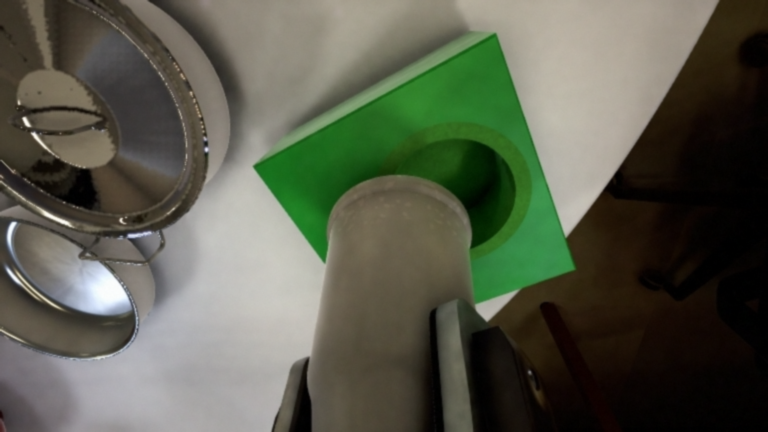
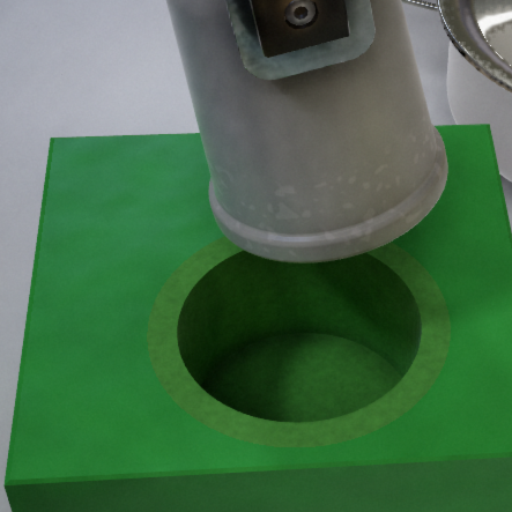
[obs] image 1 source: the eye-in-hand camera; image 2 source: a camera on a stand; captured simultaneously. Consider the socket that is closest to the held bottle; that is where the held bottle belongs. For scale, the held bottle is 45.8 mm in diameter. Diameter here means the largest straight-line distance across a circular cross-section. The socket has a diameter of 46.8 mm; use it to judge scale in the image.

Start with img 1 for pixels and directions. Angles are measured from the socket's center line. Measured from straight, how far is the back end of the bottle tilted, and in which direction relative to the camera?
12°, away from the camera
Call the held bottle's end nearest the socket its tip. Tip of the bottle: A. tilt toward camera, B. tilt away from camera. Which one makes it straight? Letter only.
B
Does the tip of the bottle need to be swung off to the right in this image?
No.
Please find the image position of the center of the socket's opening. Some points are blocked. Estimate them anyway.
[450, 200]
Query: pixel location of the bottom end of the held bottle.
[398, 231]
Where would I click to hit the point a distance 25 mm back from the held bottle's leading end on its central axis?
[396, 294]
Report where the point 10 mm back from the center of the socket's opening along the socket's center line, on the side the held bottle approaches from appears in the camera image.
[454, 213]
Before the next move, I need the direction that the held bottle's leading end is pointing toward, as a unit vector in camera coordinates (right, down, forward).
[0.05, -0.66, 0.75]
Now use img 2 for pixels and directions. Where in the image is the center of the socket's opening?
[300, 325]
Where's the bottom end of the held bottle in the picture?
[331, 187]
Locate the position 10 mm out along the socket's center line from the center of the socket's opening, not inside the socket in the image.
[298, 289]
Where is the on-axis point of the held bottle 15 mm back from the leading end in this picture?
[315, 124]
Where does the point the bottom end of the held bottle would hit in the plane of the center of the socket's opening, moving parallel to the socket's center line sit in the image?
[331, 256]
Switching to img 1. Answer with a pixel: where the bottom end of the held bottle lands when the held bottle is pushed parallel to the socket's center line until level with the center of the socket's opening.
[398, 205]
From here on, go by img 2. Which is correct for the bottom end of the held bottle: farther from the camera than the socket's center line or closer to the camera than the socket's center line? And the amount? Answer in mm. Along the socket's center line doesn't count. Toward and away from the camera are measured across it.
18.2 mm farther
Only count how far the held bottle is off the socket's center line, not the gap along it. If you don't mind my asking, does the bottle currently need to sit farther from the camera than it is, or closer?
closer
